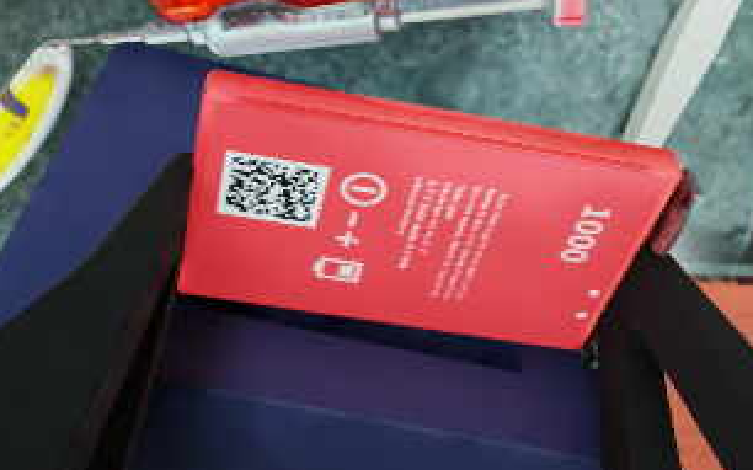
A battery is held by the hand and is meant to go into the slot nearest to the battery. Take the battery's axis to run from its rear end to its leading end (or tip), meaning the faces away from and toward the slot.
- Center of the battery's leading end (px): [392, 317]
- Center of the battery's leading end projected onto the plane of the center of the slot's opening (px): [390, 322]
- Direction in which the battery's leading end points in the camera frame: [-0.24, 0.76, 0.60]
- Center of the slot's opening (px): [313, 307]
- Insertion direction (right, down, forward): [-0.28, 0.82, 0.50]

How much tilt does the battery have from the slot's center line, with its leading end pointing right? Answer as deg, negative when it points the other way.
1
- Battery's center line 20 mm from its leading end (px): [422, 235]
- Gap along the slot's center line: 1 mm

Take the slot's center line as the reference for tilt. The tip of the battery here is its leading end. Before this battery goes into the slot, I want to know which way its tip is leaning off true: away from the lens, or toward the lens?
Away from the lens

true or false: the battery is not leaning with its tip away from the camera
false

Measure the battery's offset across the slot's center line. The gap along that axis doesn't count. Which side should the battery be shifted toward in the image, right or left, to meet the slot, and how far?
Left, 13 mm

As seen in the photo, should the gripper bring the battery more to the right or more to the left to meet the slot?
It should bring it more to the left.

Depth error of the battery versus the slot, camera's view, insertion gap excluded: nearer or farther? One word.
farther
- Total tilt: 7 degrees
